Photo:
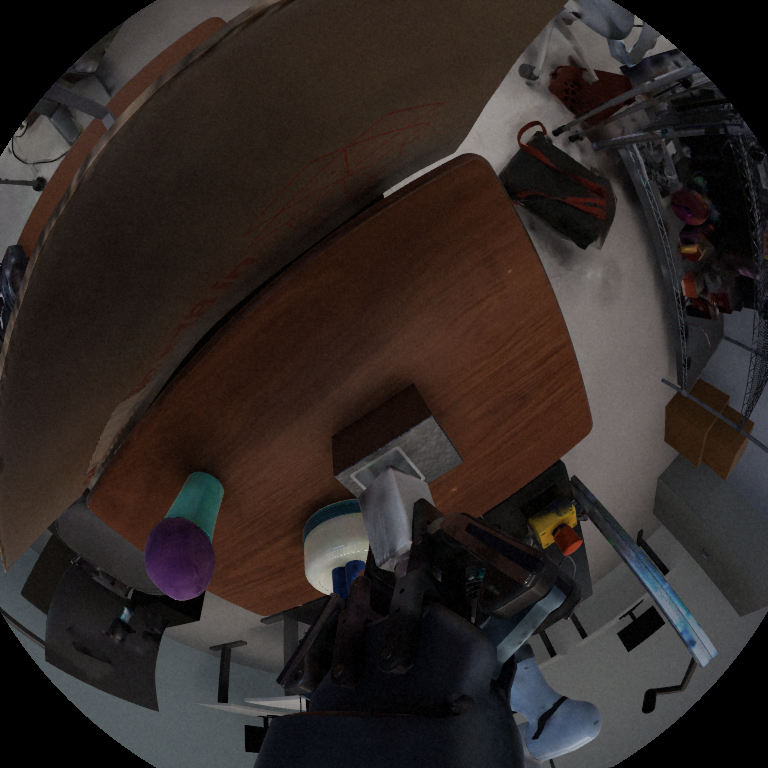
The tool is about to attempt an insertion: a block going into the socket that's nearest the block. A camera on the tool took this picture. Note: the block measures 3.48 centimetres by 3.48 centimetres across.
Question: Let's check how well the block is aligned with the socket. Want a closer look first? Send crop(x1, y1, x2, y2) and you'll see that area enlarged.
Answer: crop(270, 370, 460, 560)
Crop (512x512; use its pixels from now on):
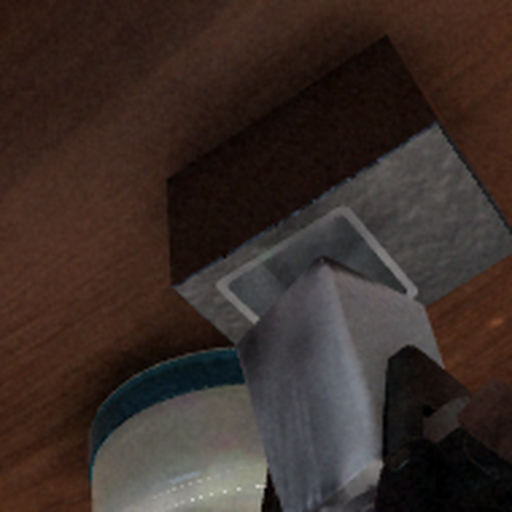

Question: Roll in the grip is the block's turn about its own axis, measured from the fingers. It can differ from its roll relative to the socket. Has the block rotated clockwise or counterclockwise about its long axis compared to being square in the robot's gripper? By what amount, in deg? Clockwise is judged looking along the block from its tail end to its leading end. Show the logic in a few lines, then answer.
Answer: Across its leading end, its midline runs from [288, 367] to [375, 278]
Square in the fingers, that would run from [283, 364] to [380, 281]
So it's rolled about 6° counterclockwise
Answer: counterclockwise, 6°

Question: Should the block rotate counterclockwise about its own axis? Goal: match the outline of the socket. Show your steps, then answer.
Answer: Across its leading end, its midline runs from [288, 367] to [375, 278]
Matched to the socket, that would run from [273, 358] to [389, 289]
So it's rolled about 19° counterclockwise
Answer: no

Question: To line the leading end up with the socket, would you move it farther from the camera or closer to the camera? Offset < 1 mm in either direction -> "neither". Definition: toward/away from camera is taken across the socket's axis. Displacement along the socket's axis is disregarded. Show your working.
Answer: Leading end at [330, 324], socket at [320, 290]
Gap along the axis ≈ 25.7 mm
Pushed straight in, it lands at [312, 259]
Its miss has a component of 31.1 px closer to the camera
Scale that way ≈ 2.67 px/mm
Offset = 31.1 / 2.67 = 11.6 mm
Answer: farther

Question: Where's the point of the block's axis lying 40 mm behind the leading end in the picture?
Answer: [367, 449]

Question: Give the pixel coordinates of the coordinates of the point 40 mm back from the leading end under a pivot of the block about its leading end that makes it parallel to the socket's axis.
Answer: [366, 450]
